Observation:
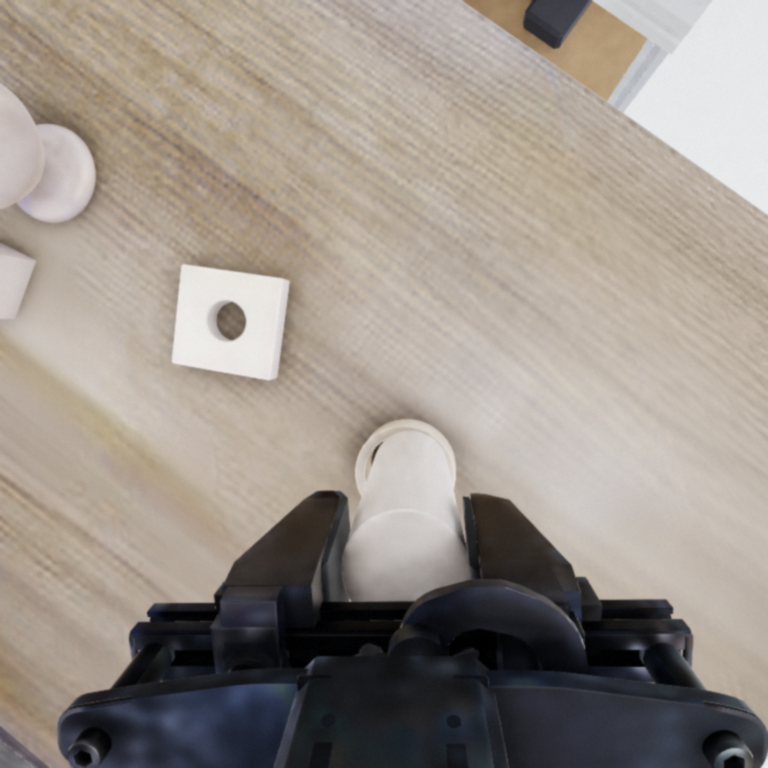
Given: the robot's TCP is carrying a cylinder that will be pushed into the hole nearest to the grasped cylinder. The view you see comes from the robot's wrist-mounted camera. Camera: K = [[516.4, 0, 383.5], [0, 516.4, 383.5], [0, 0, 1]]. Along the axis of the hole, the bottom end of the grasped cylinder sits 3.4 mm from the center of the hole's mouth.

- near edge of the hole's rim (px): (417, 437)
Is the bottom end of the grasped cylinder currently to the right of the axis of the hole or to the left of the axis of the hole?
right
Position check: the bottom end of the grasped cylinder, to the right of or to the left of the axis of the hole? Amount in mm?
right, 1.1 mm
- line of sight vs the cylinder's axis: 15°
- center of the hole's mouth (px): (404, 475)
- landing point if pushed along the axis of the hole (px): (411, 464)
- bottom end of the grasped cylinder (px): (410, 466)
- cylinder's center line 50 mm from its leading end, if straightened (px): (395, 510)
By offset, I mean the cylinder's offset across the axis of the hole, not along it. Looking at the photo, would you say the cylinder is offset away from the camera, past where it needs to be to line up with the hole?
No
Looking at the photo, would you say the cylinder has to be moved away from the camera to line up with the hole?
Yes
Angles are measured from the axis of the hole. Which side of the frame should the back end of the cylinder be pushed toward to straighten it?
Left
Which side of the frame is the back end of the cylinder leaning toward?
Right
